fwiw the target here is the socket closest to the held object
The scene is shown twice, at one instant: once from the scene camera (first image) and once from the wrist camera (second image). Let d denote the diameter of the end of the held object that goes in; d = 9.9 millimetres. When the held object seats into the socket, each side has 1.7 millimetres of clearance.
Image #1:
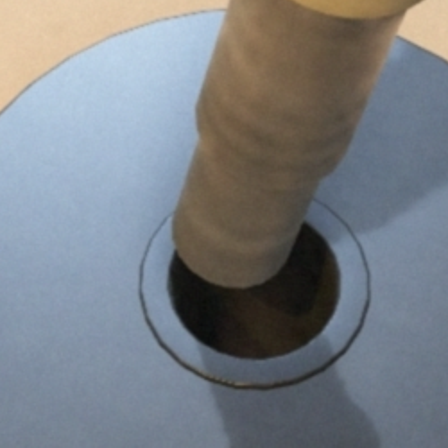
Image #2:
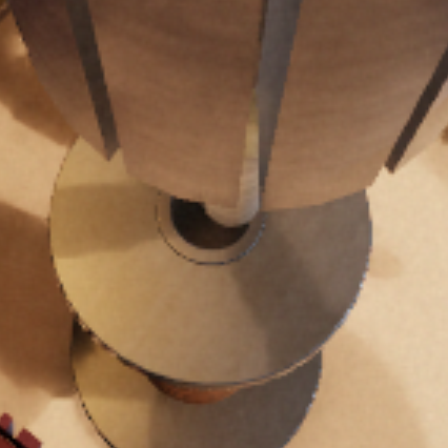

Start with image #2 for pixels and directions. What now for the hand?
Tilt the held object's rear end 11° further from the camera, pivoting on its lower end. Shift the held object 3.2 mm to the left and 1.8 mm nearer to the camera. Then push it straight in.
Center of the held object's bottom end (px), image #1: (229, 239)
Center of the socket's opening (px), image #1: (254, 281)
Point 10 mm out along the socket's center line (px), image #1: (253, 222)
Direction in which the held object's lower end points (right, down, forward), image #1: [-0.09, 0.57, 0.82]
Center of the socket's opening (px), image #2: (211, 209)
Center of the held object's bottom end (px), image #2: (231, 197)
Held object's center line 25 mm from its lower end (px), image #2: (235, 151)
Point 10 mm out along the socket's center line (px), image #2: (214, 182)
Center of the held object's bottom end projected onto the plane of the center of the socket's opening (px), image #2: (230, 202)
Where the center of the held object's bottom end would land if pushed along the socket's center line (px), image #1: (229, 248)
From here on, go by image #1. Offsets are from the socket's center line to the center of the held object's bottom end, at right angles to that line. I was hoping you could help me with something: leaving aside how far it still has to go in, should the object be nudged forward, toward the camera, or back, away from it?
forward
